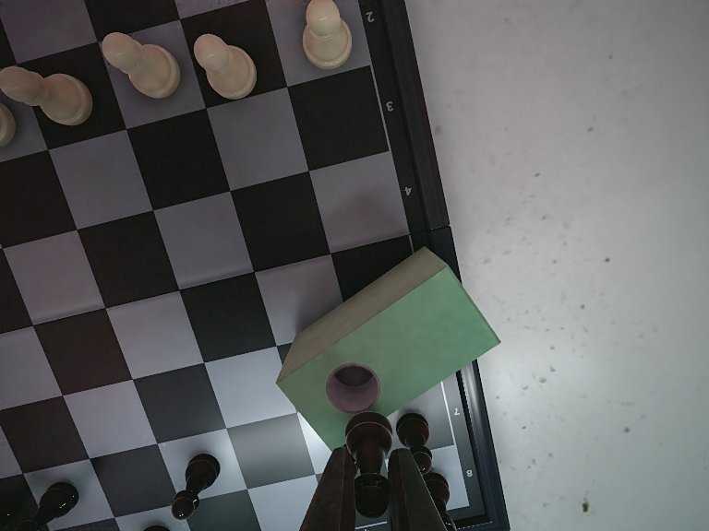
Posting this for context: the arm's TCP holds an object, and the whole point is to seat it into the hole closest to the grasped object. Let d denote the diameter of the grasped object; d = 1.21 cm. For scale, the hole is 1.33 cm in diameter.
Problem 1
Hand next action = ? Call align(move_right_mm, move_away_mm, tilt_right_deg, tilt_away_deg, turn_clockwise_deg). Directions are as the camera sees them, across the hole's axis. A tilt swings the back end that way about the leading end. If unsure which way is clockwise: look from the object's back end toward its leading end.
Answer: align(-3.8, -8.3, 0, -12, 0)
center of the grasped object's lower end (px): [368, 428]
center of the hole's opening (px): [353, 388]
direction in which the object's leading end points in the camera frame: [0.00, -0.39, 0.92]
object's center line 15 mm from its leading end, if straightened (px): [370, 468]
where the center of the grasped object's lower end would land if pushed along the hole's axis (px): [368, 416]
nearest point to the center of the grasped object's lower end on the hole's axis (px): [353, 399]
